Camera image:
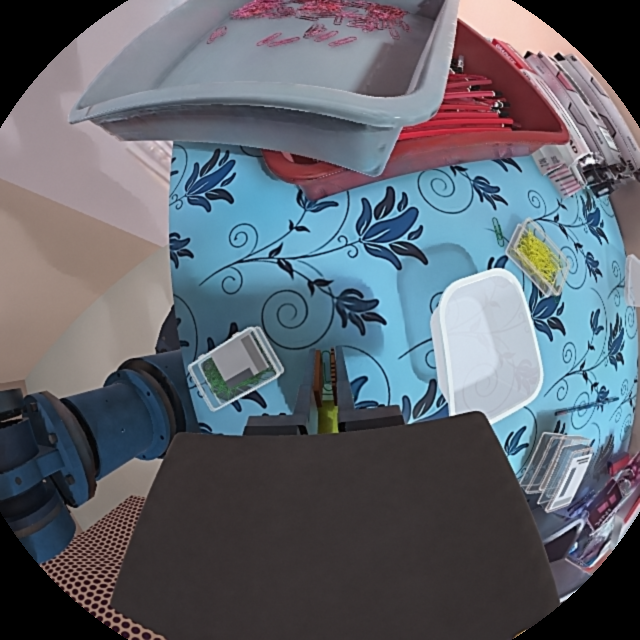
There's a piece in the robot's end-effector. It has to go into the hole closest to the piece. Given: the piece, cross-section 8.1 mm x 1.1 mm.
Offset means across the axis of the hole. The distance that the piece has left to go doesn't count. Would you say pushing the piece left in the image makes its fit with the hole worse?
No

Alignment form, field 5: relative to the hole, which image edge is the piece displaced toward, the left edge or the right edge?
Right edge

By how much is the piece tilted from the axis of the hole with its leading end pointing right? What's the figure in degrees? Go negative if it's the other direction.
3.3

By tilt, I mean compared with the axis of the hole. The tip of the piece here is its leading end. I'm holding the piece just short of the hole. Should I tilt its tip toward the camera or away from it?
Toward the camera.

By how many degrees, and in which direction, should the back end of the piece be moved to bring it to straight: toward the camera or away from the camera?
8.0°, away from the camera

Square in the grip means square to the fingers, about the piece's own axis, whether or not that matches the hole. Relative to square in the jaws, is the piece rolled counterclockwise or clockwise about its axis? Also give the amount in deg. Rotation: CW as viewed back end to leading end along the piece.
Unclear from this view: probably between 22.0° clockwise and 18.0° counterclockwise. A closer look or another angle would help.

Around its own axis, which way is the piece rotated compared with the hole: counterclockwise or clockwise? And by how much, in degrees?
Can't tell exactly from this view: somewhere between 8.0° clockwise and 31.0° counterclockwise. I'd look again from closer, or from another side.

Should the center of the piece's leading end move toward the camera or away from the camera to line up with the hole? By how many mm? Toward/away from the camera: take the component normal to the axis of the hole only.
Hard to tell from this view: probably between 6 mm toward and 5 mm away. I'd look again from closer, or from another side.

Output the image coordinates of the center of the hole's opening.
[326, 394]

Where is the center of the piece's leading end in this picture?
[328, 391]

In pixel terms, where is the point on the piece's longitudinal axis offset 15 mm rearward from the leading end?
[327, 370]

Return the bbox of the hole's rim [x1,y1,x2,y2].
[319, 393, 333, 394]

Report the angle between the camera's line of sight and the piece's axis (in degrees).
66.8

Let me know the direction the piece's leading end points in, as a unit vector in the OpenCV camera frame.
[0.06, 0.99, 0.13]

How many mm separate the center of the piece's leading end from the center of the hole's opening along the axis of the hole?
1 mm

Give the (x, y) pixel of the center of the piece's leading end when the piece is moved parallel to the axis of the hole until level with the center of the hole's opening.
[328, 393]
